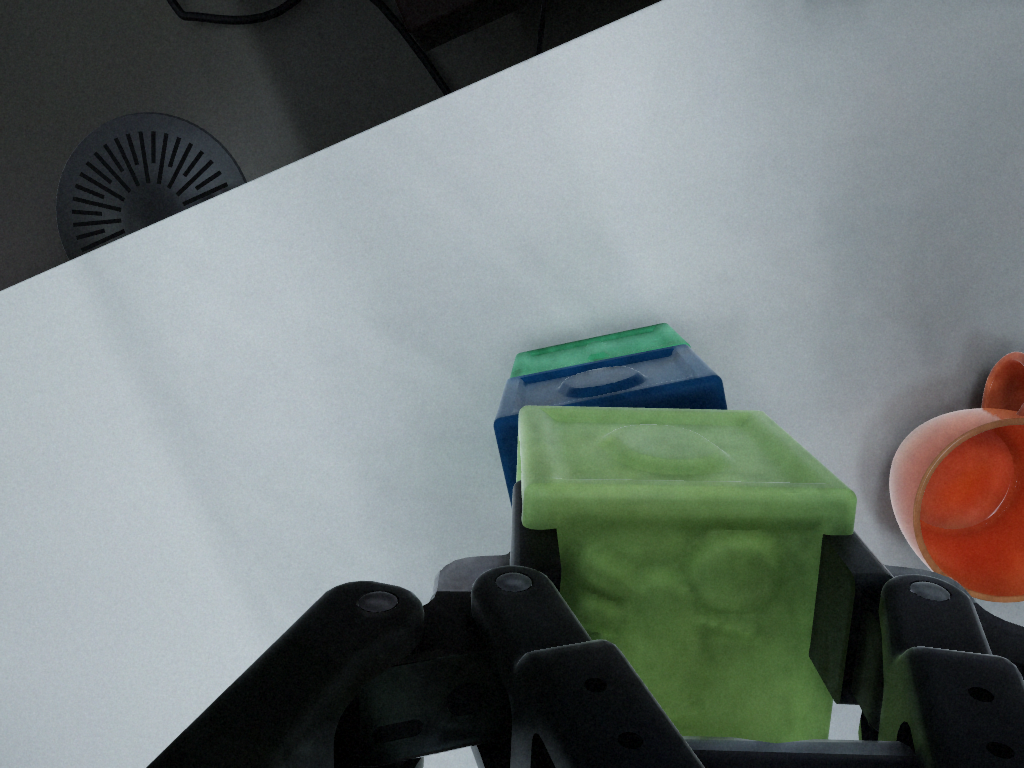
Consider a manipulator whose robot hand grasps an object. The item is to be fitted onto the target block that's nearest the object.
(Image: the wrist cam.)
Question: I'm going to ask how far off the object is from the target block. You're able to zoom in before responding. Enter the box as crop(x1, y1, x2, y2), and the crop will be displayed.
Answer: crop(350, 258, 860, 768)
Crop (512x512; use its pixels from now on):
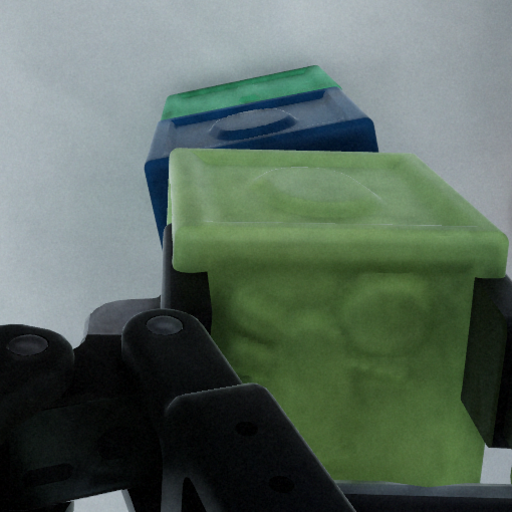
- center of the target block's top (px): (278, 252)
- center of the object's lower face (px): (285, 265)

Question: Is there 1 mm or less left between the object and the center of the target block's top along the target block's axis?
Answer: no

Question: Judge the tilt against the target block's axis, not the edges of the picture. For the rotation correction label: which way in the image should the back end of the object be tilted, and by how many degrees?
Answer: Left, 3°

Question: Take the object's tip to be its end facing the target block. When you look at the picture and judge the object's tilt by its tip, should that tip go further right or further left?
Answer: The tip should go further right.

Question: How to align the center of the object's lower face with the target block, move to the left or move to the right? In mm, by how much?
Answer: 0.8 mm left

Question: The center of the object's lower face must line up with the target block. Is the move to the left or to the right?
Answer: left
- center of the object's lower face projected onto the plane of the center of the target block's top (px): (282, 252)
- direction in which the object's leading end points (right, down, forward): [-0.01, -0.22, 0.98]
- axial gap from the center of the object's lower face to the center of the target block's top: 8.6 mm

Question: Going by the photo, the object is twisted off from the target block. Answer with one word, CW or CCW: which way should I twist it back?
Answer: CCW

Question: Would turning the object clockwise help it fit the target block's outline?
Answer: No.

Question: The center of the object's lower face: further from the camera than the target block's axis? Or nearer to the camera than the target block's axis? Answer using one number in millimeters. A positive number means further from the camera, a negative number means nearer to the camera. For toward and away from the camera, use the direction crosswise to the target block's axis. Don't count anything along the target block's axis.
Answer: 0.3

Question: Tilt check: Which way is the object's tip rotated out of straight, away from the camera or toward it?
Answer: The tip is rotated 3° toward the camera.

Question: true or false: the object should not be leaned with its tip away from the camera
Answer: false
